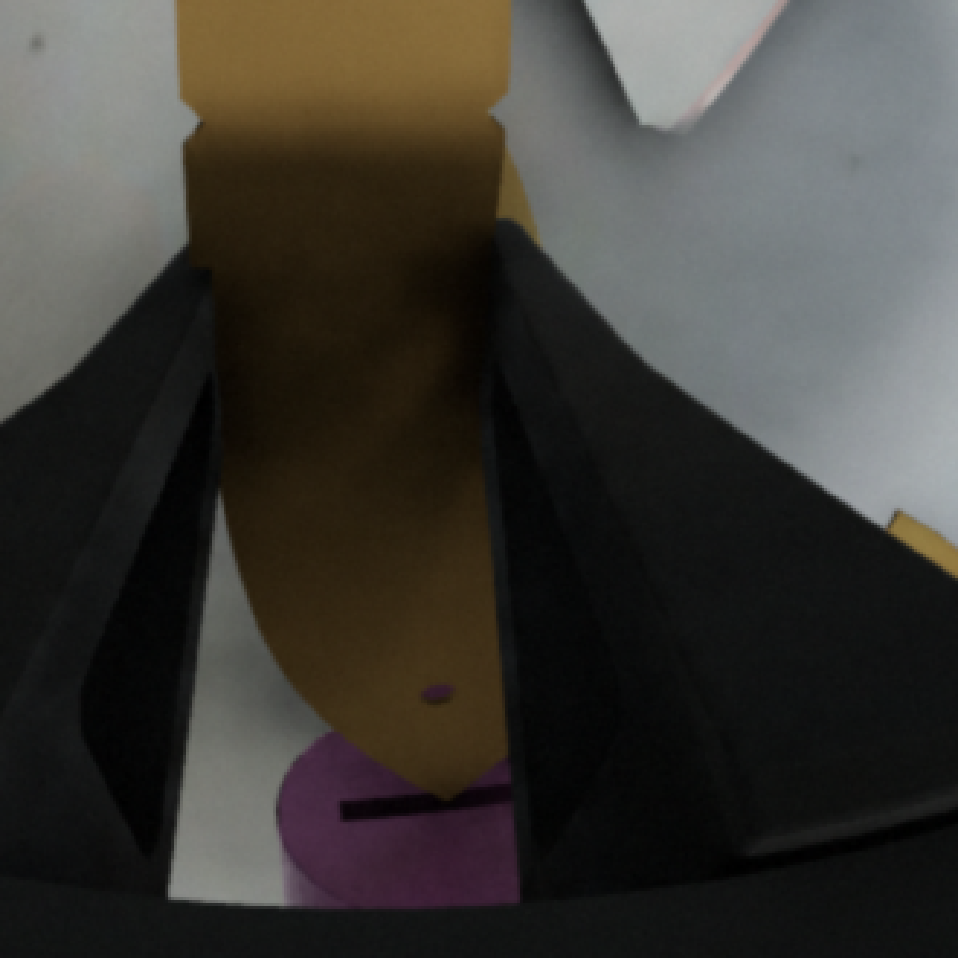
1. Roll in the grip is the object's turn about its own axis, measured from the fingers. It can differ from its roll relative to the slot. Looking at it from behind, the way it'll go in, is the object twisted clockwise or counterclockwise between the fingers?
counterclockwise
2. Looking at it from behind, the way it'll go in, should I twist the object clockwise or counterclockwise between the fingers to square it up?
clockwise
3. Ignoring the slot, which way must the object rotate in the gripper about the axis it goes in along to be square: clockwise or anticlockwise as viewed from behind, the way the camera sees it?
clockwise
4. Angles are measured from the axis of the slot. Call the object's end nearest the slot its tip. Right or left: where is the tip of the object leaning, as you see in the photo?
left
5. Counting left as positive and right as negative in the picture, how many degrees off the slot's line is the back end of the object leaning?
-2°
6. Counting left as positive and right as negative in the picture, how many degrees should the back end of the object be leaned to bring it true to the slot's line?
2°
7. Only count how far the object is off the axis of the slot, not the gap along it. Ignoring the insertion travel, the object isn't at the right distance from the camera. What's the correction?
Move it farther from the camera.
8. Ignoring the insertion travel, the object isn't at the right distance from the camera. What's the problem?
It's too close to the camera.
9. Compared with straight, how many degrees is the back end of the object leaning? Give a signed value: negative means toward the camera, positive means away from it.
-11°
